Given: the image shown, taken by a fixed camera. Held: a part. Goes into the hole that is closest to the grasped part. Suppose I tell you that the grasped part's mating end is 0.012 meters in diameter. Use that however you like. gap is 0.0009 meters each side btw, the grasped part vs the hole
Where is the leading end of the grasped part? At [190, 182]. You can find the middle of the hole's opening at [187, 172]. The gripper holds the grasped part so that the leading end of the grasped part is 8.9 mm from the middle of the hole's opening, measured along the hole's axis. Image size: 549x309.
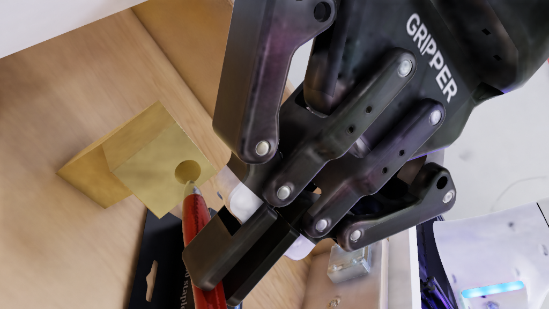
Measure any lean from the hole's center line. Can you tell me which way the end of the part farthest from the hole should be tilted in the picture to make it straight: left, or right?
Right
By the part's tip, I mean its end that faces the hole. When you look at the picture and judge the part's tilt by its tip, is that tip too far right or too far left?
The tip is too far right.
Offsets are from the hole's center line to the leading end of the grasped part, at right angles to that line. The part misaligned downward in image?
Yes
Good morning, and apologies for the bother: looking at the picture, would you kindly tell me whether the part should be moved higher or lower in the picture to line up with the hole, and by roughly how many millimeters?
Higher, by 1.5 mm
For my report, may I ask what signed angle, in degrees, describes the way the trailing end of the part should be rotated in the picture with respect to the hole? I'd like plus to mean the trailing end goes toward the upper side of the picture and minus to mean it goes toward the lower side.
+8°
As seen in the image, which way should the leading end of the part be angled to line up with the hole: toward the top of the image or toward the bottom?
bottom
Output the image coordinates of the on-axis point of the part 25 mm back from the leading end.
[195, 215]
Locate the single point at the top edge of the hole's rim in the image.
[186, 160]
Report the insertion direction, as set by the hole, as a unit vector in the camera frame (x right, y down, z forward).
[-0.44, -0.38, 0.82]
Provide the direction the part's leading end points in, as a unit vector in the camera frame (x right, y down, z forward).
[-0.26, -0.53, 0.81]
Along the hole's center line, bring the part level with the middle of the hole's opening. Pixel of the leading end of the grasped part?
[185, 175]
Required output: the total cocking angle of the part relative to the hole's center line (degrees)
14
